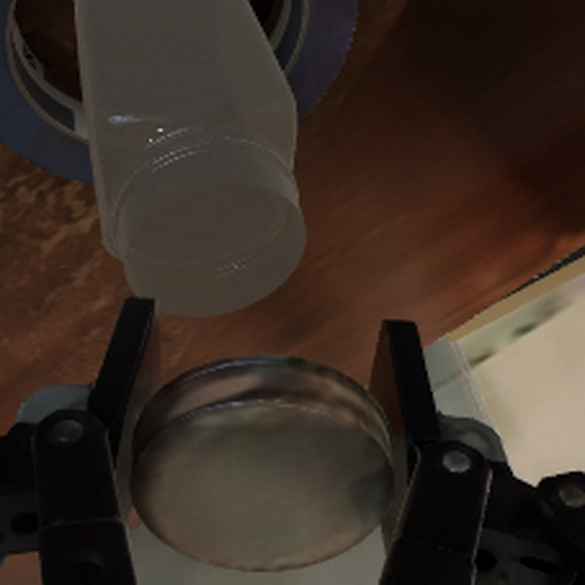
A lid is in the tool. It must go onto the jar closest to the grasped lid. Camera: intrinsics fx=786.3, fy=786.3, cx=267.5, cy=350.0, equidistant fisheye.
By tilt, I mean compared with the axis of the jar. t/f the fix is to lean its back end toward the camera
false

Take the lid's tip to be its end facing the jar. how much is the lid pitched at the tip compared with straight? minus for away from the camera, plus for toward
-16°

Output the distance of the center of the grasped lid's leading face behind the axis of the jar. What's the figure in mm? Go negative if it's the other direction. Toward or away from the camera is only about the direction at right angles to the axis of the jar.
8.6

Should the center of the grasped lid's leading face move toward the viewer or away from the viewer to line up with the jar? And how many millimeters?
8.6 mm toward

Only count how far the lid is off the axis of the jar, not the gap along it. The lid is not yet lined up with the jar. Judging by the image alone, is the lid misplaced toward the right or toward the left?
Toward the left

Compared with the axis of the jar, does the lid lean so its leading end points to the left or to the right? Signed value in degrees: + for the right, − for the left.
11

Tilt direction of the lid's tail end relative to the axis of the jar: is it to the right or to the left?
Left
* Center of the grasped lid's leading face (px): (262, 451)
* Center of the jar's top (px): (216, 256)
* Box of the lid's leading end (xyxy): [134, 351, 391, 531]
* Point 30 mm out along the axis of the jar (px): (251, 380)
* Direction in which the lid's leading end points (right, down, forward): [0.00, -0.63, 0.77]
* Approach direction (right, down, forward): [-0.24, -0.78, 0.57]
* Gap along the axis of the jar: 39.3 mm
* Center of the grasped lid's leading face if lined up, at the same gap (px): (264, 425)
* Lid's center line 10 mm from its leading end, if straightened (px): (276, 502)
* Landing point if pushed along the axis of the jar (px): (216, 285)
